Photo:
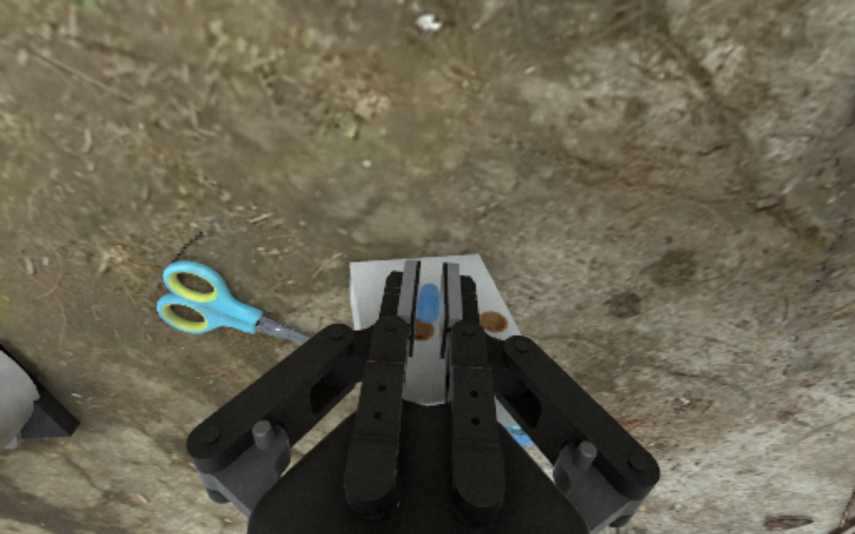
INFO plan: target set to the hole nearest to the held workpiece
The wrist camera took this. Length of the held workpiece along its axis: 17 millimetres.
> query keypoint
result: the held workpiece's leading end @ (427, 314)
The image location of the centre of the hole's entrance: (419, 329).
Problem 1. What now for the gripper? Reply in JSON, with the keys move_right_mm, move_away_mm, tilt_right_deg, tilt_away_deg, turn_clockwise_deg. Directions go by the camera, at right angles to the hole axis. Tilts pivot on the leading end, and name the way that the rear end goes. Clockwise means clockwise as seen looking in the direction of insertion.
{"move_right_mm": -3.1, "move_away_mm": -2.0, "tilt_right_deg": 1, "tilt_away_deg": 5, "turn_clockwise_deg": 0}
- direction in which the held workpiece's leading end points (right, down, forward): [-0.07, 0.74, 0.67]
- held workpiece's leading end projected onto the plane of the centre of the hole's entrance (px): (425, 327)
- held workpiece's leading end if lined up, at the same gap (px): (420, 316)
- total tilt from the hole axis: 5 deg
